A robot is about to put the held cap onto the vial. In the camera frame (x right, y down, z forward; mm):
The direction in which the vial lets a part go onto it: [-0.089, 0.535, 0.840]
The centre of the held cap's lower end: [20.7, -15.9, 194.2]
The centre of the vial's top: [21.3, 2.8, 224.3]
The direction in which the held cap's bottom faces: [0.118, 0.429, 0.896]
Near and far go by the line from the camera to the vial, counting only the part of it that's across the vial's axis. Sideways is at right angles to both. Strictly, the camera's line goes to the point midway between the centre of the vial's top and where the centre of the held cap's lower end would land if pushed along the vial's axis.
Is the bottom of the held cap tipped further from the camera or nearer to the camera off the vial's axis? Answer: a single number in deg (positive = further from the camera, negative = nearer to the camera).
10.2
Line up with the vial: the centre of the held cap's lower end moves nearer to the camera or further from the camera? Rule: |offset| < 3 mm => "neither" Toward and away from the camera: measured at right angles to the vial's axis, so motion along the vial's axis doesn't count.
neither
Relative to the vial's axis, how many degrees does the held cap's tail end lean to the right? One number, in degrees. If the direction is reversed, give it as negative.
-9.3
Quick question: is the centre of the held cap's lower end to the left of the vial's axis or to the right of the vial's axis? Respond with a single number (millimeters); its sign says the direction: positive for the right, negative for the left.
-3.5
